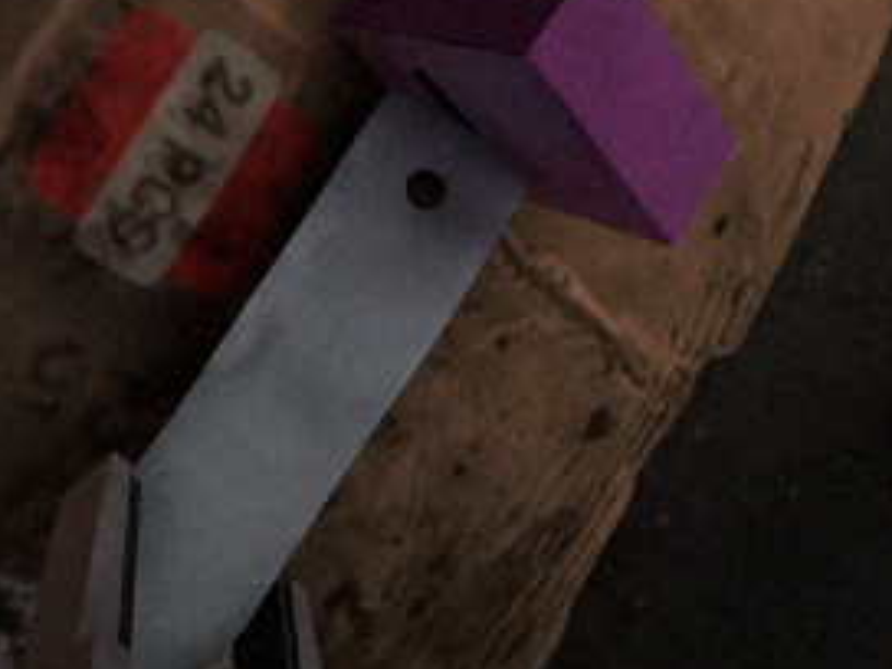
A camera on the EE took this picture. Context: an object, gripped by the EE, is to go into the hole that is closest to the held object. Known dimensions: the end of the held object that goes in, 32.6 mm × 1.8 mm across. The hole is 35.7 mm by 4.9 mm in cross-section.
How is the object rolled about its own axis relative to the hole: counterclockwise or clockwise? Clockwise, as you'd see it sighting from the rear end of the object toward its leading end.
Counterclockwise
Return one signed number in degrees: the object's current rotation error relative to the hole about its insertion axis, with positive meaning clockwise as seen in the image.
-33
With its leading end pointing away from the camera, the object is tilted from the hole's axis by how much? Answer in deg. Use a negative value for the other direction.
5
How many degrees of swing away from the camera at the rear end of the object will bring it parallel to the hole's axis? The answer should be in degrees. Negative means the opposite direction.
5
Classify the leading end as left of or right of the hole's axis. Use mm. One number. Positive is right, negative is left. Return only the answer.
0.3
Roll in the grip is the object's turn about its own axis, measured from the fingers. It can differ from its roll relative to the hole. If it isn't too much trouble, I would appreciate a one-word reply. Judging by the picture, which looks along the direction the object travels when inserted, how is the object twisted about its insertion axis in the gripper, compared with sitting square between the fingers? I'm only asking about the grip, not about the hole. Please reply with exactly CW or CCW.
CCW
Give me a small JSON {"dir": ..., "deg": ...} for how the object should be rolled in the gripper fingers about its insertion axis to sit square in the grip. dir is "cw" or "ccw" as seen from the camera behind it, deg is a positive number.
{"dir": "cw", "deg": 19}
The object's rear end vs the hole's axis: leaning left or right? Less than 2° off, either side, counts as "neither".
neither
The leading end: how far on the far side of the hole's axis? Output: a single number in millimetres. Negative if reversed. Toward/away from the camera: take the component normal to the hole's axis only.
-2.4
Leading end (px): (468, 129)
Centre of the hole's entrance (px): (467, 127)
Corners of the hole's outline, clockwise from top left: (408, 67), (424, 71), (522, 182), (505, 177)
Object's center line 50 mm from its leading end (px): (323, 346)
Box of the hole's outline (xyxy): [408, 67, 522, 182]
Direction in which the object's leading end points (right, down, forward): [0.53, -0.78, 0.33]
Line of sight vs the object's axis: 67°
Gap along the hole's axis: 1.0 mm
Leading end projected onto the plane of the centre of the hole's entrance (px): (471, 125)
